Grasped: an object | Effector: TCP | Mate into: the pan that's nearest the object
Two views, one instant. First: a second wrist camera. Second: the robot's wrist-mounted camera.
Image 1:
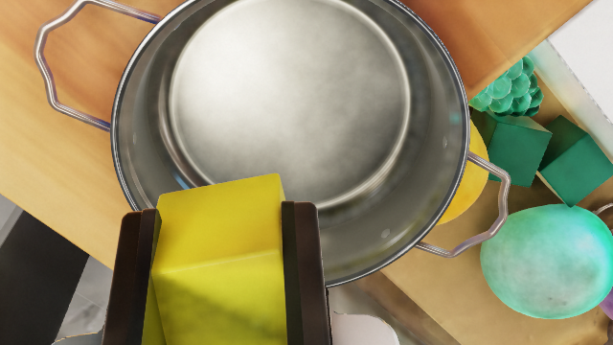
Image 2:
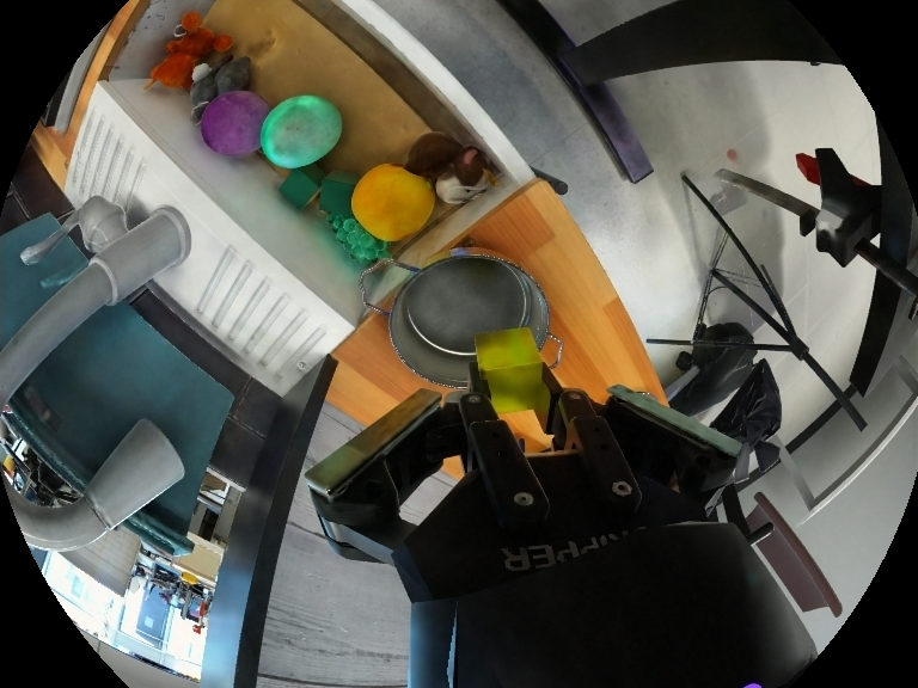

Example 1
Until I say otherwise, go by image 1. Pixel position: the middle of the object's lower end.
[234, 235]

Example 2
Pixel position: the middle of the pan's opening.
[292, 153]

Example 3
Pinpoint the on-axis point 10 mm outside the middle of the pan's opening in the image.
[293, 171]

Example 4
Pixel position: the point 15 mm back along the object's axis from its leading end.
[230, 275]

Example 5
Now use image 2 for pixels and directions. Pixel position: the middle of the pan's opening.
[470, 331]

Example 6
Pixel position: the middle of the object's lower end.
[503, 353]

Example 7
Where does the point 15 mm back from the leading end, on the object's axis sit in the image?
[507, 372]

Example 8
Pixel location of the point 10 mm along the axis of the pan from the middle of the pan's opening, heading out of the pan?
[471, 340]

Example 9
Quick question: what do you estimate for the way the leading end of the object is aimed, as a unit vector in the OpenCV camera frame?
[-0.05, -0.59, 0.81]

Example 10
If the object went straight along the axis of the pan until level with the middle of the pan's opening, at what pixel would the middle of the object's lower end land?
[496, 323]

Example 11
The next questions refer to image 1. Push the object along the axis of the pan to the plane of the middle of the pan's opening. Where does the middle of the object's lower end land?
[240, 175]

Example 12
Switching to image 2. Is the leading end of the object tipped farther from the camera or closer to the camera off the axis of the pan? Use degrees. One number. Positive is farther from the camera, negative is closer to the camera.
1

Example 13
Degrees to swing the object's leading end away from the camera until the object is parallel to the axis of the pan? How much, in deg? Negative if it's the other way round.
-1

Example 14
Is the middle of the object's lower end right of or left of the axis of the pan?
Right

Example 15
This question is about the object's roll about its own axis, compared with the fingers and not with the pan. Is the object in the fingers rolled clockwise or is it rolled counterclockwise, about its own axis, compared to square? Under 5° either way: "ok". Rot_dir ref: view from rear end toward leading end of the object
Counterclockwise

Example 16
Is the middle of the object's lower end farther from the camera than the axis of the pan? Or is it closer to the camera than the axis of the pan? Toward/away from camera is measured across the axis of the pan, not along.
Closer

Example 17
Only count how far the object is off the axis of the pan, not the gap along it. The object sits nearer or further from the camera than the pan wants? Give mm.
Nearer, 2.5 mm.
